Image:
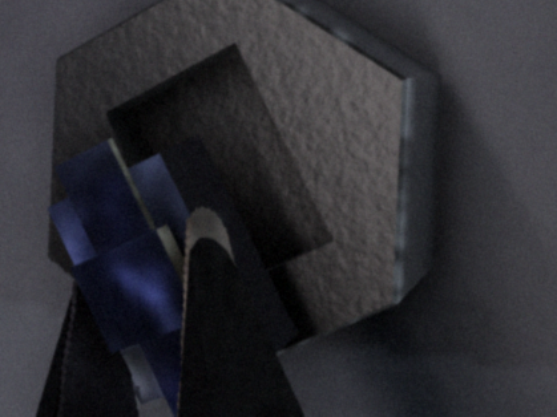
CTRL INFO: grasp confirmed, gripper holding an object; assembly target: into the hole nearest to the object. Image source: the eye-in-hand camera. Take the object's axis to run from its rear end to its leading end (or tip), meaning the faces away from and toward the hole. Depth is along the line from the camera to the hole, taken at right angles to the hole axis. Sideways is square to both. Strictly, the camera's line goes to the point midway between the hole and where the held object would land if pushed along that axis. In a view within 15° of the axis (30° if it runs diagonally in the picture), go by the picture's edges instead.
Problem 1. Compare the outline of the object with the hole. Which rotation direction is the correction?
Counterclockwise
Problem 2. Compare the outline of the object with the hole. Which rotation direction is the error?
Clockwise
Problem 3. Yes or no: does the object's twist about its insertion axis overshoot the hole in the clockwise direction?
Yes
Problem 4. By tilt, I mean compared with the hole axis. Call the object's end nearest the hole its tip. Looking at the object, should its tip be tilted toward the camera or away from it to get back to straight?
away
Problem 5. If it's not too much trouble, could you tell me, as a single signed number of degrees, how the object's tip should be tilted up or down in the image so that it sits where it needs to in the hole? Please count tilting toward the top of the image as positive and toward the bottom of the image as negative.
-6°
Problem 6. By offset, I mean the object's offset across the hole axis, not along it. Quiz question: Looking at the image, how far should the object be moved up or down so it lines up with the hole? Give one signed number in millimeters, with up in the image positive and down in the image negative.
+8.4 mm
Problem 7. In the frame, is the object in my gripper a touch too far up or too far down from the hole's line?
down
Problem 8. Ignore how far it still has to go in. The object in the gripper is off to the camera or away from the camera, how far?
Away from the camera, 5.5 mm.
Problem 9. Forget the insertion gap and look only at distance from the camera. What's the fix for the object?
Move it toward the camera.
